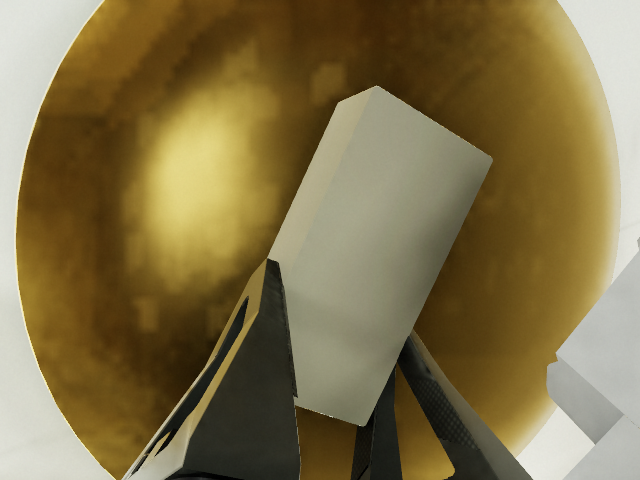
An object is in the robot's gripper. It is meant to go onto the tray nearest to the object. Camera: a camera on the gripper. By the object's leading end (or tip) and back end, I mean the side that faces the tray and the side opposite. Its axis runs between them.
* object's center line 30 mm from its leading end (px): [371, 264]
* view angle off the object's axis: 25°
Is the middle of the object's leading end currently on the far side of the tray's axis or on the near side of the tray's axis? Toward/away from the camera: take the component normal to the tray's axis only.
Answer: near side
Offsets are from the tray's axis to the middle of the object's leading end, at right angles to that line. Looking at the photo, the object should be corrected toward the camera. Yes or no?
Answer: No
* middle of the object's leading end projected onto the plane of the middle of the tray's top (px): [335, 247]
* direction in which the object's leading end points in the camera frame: [-0.34, -0.16, 0.93]
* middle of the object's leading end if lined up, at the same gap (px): [371, 254]
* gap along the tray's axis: 2.3 mm
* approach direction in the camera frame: [-0.34, -0.14, 0.93]
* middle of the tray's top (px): [369, 253]
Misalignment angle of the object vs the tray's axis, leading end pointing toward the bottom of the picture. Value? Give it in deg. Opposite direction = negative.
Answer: -1
